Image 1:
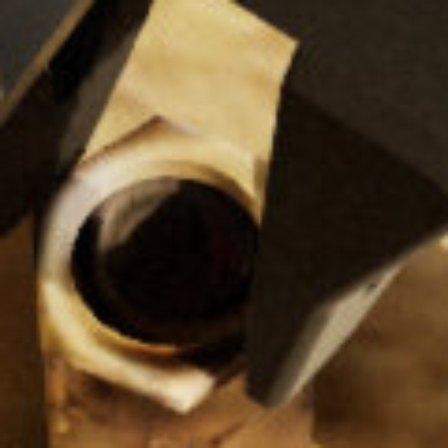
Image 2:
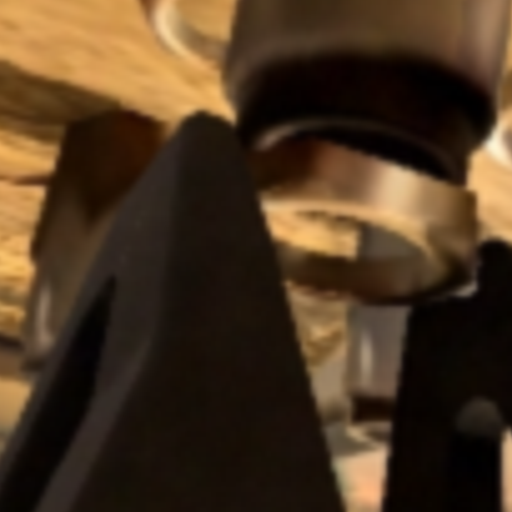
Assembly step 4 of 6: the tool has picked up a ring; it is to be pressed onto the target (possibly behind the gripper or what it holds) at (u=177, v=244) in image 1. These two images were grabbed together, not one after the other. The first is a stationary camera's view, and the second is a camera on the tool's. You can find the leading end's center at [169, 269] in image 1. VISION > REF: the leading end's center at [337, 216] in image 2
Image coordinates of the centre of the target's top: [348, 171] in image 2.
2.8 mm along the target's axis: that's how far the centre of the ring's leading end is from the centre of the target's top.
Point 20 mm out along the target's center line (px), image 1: [177, 155]
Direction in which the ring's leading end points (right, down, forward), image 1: [-0.01, 0.41, 0.91]
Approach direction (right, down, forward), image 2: [0.14, -0.89, 0.43]
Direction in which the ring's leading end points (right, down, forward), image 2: [0.15, -0.89, 0.42]
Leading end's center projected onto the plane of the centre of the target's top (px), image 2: [342, 189]
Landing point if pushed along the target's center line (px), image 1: [169, 280]
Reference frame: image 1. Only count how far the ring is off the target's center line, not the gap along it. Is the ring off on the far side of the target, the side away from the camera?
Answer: No
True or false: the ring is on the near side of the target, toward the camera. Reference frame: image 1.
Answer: True
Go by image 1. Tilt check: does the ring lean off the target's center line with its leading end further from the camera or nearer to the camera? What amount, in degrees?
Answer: Further, 1°
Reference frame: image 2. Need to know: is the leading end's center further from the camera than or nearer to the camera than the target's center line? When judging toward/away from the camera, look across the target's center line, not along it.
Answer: Further
